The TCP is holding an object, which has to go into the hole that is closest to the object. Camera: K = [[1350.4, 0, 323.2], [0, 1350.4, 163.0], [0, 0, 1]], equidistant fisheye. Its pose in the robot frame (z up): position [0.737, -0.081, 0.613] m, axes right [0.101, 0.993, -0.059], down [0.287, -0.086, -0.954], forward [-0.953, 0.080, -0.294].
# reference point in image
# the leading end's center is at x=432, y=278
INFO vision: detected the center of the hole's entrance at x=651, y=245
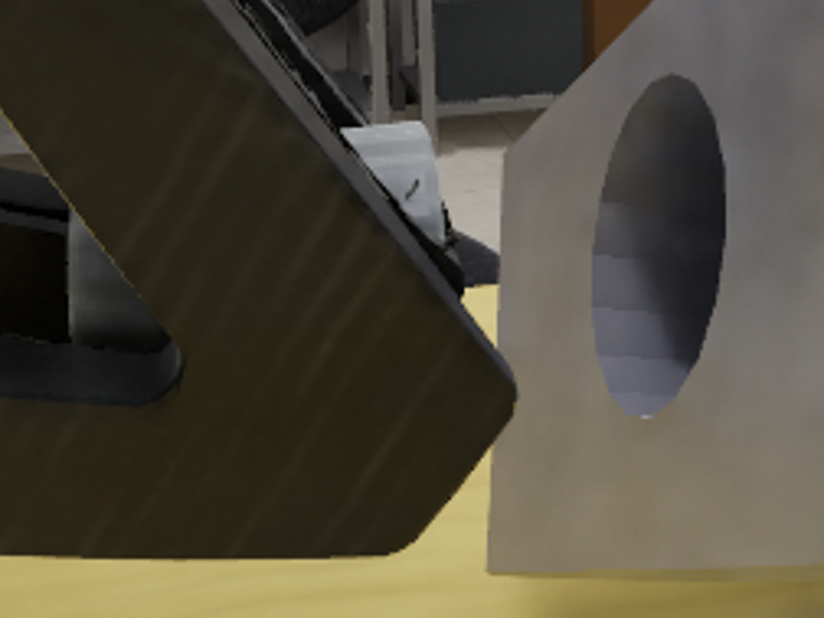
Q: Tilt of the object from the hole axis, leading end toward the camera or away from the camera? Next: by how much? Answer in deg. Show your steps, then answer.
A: If it were straight, the object would be seen about 77° from end-on
It's seen about 84° from end-on
Its rear end leans 84 - 77 = 7° away from the camera, so its leading end points toward the camera
Final answer: toward, 7°
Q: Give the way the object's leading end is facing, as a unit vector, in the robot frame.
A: [0.07, 1.00, -0.03]
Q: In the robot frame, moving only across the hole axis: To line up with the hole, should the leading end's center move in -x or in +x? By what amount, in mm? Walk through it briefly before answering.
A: Move down in the image ≈ -3.2 mm, along [0.33, -0.19, -0.92]
Move away from the camera ≈ 2.4 mm, along [-0.95, -0.07, -0.32]
x: -3.2 × 0.33 + 2.4 × -0.95 = -3.3 mm
Final answer: -x, 3.3 mm
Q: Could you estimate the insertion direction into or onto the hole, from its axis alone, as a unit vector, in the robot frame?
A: [0.00, 0.98, -0.21]
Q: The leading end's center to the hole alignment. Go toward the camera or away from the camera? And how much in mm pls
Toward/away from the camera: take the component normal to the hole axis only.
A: away, 2.4 mm
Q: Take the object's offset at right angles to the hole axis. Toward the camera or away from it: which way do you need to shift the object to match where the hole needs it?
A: Away
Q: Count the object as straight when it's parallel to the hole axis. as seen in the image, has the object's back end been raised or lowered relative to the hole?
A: it's been lowered.
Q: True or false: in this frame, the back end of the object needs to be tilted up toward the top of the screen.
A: True
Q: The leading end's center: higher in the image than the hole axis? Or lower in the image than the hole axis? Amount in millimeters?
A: lower, 3.2 mm
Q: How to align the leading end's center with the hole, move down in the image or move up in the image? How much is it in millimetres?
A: up, 3.2 mm
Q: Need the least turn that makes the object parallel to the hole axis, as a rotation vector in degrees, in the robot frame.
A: [-10, 1, 4]
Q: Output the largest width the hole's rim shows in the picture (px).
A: 343 px
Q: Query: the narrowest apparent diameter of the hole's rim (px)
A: 130 px
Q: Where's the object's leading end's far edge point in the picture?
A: x=417, y=271
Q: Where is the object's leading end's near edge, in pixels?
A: x=451, y=287
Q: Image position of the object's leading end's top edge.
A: x=426, y=121
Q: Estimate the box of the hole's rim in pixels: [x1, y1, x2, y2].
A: [591, 75, 725, 417]
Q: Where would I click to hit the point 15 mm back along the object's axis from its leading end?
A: x=162, y=288
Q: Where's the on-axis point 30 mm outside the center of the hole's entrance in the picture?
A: x=146, y=190
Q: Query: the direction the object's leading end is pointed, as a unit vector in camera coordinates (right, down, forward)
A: [1.00, -0.04, 0.03]
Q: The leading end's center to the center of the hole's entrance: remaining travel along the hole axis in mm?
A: 13.8 mm
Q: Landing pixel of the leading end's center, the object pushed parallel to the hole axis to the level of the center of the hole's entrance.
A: x=661, y=300
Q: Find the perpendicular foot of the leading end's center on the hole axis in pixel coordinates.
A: x=428, y=221
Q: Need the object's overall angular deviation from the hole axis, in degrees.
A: 11°
